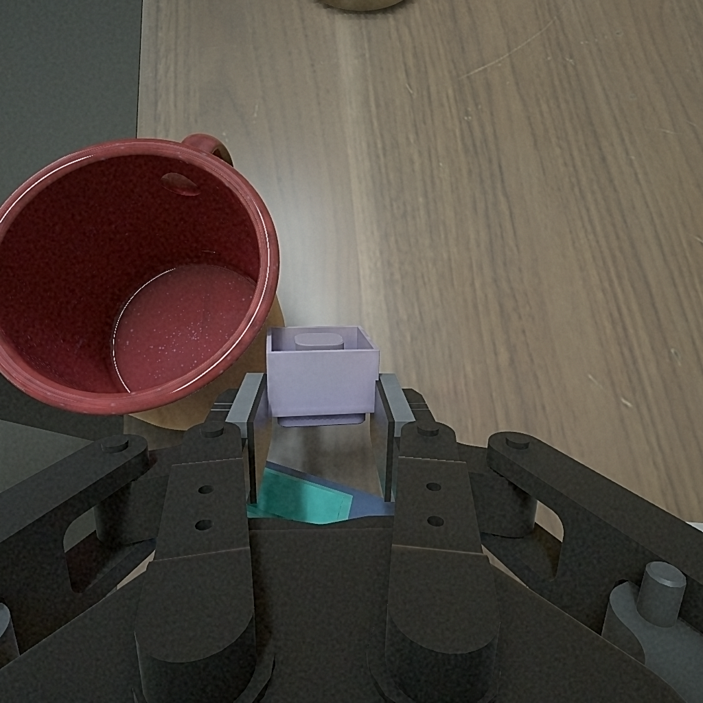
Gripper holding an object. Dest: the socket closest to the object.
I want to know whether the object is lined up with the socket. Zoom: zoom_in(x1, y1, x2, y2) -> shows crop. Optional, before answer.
zoom_in(110, 300, 460, 650)
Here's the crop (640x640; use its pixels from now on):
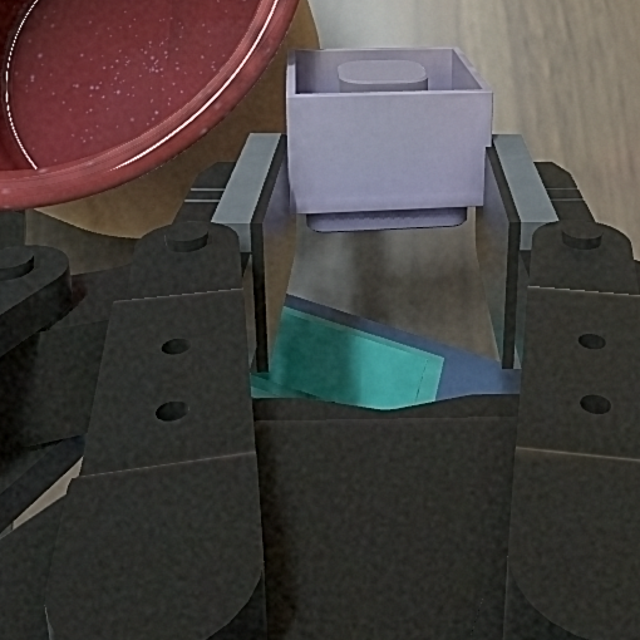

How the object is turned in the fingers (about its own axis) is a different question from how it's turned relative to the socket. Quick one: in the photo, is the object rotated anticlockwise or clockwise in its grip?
It's rotated anticlockwise in its grip.

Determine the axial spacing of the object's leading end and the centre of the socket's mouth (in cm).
3.1 cm

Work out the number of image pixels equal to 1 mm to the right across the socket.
5.6

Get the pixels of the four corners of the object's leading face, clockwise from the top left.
[304, 175], [444, 170], [470, 226], [306, 234]

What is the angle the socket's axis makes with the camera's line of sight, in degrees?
66°

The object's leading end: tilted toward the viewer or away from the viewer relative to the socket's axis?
away

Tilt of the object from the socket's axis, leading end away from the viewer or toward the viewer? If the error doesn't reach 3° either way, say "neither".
away

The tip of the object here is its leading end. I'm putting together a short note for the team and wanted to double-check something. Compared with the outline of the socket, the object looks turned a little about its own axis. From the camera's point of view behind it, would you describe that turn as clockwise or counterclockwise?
Counterclockwise

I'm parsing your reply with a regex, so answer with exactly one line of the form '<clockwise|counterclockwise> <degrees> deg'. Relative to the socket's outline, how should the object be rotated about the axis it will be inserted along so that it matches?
clockwise 16 deg

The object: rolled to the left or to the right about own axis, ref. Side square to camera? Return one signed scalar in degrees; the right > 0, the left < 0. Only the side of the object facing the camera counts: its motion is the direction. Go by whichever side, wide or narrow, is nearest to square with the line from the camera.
5

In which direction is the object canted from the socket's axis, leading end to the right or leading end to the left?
right

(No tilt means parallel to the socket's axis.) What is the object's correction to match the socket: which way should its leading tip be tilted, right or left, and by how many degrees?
Left, 15 degrees

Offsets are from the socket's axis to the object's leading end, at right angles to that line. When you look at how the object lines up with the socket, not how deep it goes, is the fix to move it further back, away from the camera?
No

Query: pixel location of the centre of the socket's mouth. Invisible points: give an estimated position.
[330, 365]

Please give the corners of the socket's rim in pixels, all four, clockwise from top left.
[269, 307], [427, 358], [406, 437], [213, 374]

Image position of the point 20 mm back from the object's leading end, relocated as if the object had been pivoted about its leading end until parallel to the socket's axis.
[413, 91]

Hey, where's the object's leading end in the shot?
[382, 199]

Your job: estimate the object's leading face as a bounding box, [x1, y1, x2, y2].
[304, 170, 470, 234]

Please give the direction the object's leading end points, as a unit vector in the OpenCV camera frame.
[-0.02, 0.96, 0.27]

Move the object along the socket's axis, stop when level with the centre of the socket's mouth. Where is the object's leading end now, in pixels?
[334, 361]
